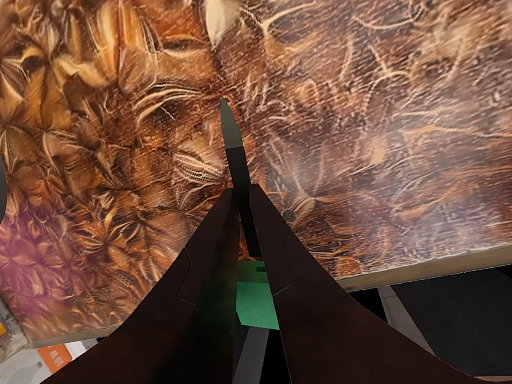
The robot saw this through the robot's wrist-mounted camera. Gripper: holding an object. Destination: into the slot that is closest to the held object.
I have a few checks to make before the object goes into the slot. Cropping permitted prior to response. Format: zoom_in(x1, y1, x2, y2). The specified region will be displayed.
zoom_in(210, 210, 310, 310)
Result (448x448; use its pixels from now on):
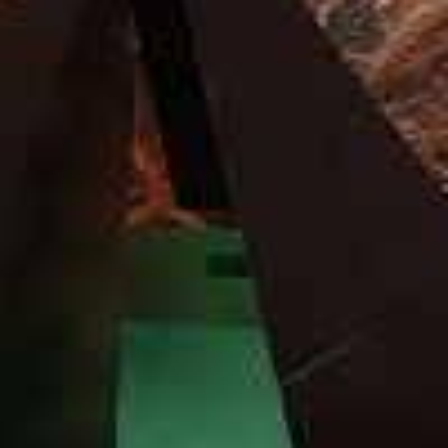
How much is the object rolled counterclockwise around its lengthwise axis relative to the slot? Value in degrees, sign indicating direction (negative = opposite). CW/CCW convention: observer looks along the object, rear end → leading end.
+7
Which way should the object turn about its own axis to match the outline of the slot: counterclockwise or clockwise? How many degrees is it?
7° clockwise
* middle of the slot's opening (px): (246,266)
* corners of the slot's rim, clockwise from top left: (210,253), (288,256), (284,279), (203,275)
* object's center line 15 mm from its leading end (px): (190,107)
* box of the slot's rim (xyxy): [203, 253, 288, 279]
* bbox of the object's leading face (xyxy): [178, 201, 244, 213]
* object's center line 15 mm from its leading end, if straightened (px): (186,107)
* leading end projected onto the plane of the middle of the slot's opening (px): (226,268)
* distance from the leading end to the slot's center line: 0.26 cm
